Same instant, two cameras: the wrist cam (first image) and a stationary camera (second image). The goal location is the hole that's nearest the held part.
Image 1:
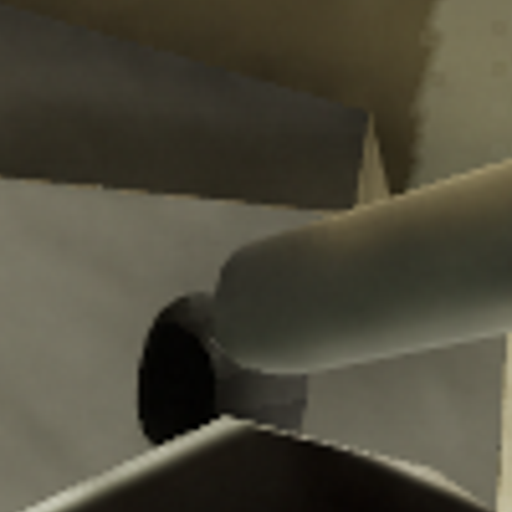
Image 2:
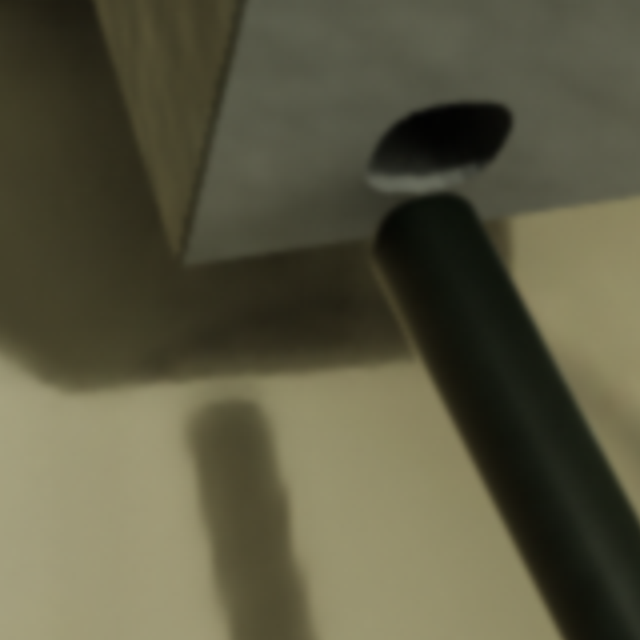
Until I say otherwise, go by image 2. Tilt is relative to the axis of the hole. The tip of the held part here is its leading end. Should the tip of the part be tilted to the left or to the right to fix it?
The tip should be tilted to the right.

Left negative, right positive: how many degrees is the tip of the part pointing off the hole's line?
-6°

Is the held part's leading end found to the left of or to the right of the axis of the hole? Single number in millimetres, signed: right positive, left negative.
-3.5

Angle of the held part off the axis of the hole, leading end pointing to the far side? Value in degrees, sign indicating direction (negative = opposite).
-1

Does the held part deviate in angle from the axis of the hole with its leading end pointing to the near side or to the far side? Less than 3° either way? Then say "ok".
ok

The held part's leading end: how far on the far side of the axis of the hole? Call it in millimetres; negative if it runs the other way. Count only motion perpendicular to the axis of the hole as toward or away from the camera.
+3.2

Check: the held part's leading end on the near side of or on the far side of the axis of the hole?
far side
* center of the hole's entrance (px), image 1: (223, 383)
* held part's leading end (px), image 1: (273, 309)
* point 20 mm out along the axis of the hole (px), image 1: (336, 363)
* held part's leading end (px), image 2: (413, 217)
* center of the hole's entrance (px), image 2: (439, 148)
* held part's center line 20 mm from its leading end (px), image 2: (535, 452)
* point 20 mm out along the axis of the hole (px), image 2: (535, 390)
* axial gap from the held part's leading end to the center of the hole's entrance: 2.7 mm
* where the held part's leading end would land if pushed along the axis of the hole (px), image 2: (401, 187)
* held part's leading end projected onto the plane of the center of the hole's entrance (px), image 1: (258, 312)
